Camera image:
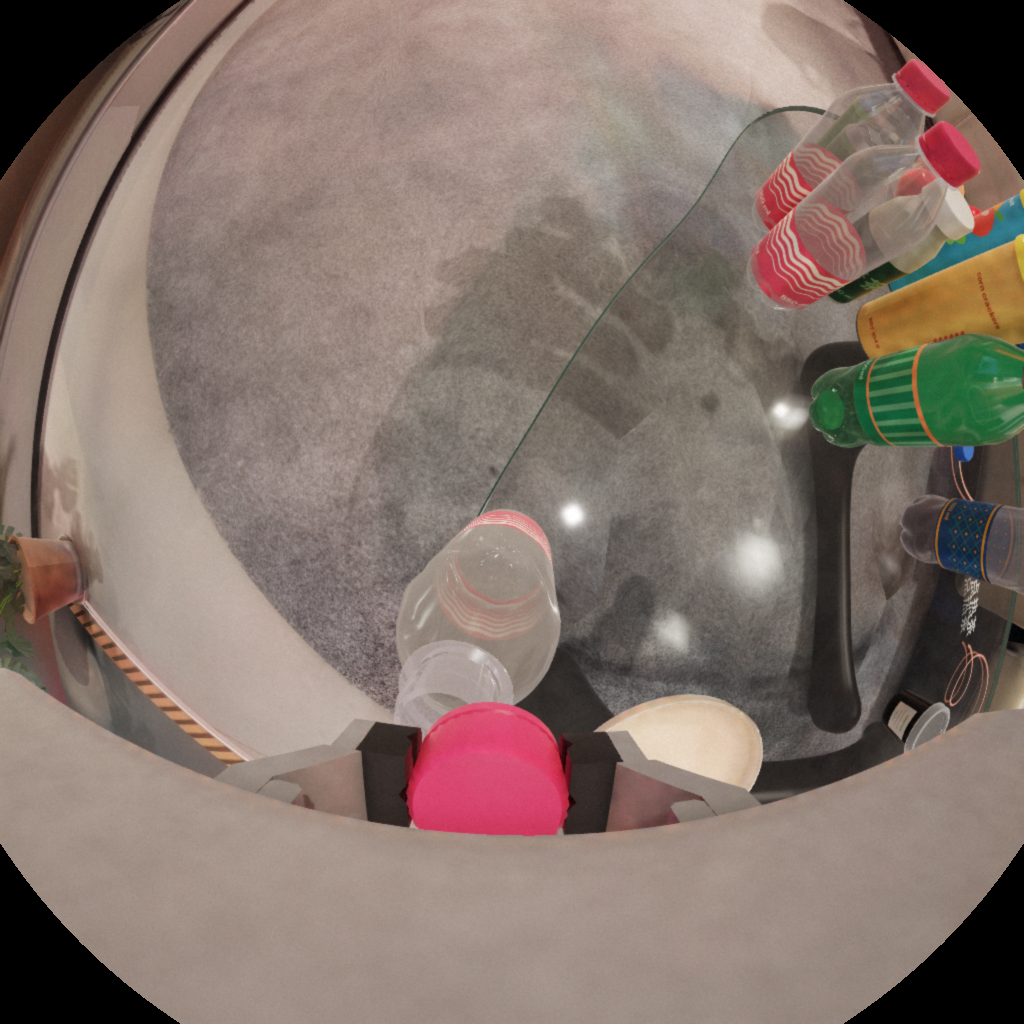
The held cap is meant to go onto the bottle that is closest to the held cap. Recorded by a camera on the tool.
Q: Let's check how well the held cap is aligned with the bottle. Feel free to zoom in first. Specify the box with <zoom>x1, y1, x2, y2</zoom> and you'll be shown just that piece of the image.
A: <zoom>310, 630, 650, 970</zoom>
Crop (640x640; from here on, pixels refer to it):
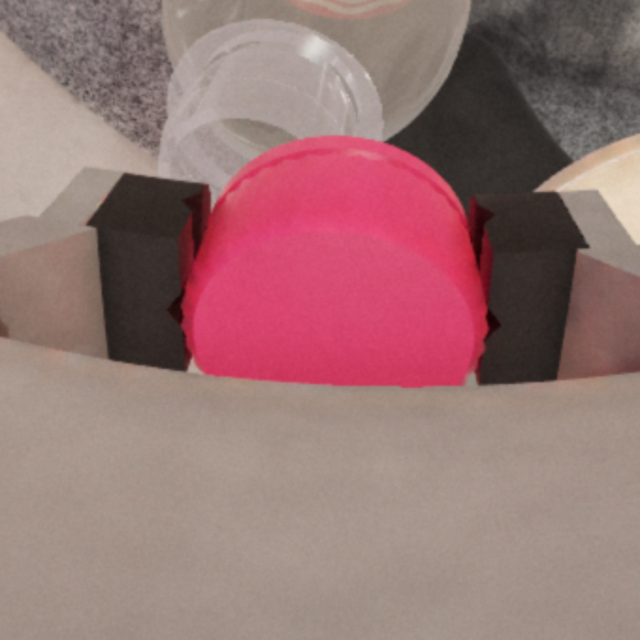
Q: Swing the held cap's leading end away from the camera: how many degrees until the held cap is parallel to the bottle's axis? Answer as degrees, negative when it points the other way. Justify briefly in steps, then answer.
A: Leading end at (338, 251)
10 mm back along its center line: (335, 296)
If it were straight, that would be at (329, 308)
The difference has a component of 12.2 px towards the camera
At about 6.22 px/mm, that's 12.2 / 6.22 = 2.0 mm
Its back end leans asin(2.0 / 10) = 12° that way, so its leading end points away from the camera
So: -12
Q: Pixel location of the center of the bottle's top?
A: (249, 186)
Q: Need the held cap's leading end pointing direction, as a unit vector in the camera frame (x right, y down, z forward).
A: [-0.02, 0.07, 1.00]
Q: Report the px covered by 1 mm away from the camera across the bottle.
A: 5.7
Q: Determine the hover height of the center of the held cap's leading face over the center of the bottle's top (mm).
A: 11.0 mm
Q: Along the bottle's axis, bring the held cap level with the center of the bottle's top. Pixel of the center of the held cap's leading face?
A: (347, 198)
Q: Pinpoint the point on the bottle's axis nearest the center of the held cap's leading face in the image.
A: (230, 237)
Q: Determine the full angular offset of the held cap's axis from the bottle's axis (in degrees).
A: 11 degrees
